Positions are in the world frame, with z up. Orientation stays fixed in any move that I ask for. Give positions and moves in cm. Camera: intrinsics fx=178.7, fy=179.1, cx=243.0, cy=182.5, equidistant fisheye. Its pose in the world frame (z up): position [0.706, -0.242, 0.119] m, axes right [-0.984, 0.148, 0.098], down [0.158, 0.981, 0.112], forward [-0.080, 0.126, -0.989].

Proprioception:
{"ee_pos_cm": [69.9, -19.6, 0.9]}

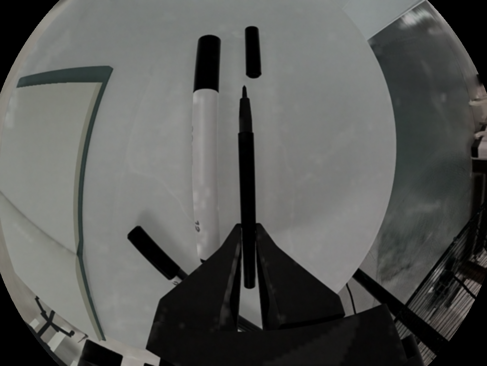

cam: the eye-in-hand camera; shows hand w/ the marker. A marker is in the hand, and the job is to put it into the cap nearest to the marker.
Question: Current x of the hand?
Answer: 69.9
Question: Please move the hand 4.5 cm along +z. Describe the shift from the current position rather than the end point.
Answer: [0.0, 0.0, 4.5]
